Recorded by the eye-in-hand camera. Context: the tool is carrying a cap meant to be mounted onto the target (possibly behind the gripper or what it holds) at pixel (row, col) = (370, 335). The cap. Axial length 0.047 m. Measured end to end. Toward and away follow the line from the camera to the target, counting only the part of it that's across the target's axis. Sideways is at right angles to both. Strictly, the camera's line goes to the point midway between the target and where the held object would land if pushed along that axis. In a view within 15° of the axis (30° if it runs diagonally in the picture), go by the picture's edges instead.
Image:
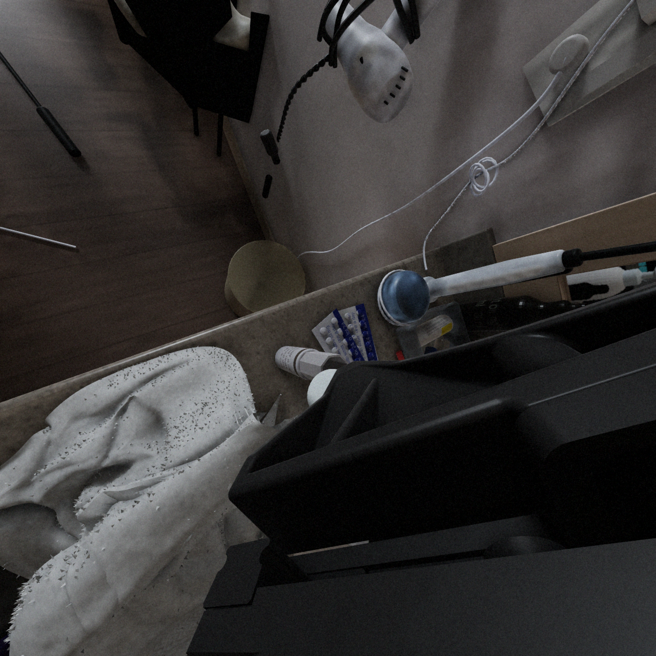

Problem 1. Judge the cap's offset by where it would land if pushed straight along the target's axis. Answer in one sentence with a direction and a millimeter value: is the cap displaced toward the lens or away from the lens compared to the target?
It is displaced 11.0 mm toward the lens.
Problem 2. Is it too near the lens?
Yes
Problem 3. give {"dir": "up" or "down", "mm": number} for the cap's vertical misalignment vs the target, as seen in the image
{"dir": "down", "mm": 14.9}
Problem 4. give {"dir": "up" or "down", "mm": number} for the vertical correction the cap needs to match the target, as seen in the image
{"dir": "up", "mm": 14.9}
